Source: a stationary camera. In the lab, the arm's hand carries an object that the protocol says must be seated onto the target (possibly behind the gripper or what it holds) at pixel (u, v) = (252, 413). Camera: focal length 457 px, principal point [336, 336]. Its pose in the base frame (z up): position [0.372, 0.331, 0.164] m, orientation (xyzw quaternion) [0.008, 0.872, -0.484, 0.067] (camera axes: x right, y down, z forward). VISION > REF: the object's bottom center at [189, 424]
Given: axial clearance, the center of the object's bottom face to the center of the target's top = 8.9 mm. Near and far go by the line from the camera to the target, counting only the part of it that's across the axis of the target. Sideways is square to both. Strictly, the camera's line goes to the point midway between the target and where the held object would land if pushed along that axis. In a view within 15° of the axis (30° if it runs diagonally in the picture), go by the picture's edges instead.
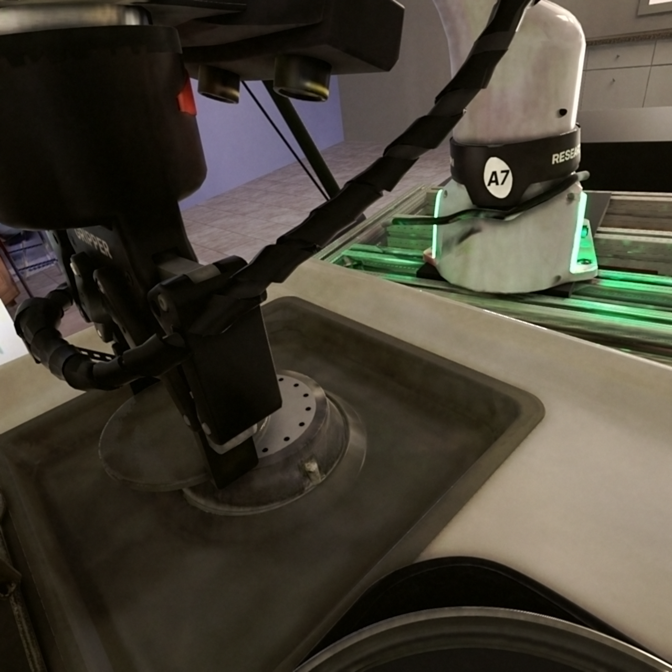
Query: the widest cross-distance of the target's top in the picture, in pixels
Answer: 131 px

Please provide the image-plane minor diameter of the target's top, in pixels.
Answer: 80 px

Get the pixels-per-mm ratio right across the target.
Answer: 1.9

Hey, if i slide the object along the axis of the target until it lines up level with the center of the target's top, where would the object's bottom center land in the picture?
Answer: [194, 437]

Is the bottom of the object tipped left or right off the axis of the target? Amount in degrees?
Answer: left, 2°

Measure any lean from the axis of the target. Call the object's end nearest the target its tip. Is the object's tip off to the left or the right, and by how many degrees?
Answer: The left, 2°

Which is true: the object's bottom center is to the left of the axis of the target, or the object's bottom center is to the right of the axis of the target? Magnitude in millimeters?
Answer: left, 31.7 mm

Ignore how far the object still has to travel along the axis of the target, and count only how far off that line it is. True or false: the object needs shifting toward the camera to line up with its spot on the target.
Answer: False

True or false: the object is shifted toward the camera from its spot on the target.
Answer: True

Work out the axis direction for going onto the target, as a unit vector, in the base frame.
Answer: [0.00, 0.00, -1.00]

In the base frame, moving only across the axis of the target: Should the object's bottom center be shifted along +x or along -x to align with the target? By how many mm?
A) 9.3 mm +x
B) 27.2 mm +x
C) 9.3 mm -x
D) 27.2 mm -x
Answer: D

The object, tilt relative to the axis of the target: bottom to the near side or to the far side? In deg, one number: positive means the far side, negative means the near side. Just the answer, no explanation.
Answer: 1

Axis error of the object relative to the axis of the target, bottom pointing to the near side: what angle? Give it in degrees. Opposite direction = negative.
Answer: -1

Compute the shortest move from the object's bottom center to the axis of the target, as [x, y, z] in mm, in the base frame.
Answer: [-27.2, -16.4, 0.0]

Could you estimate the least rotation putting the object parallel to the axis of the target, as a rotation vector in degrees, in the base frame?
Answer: [0, 2, 0]

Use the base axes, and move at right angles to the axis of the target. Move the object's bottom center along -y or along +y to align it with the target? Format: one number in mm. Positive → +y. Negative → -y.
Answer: -16.4
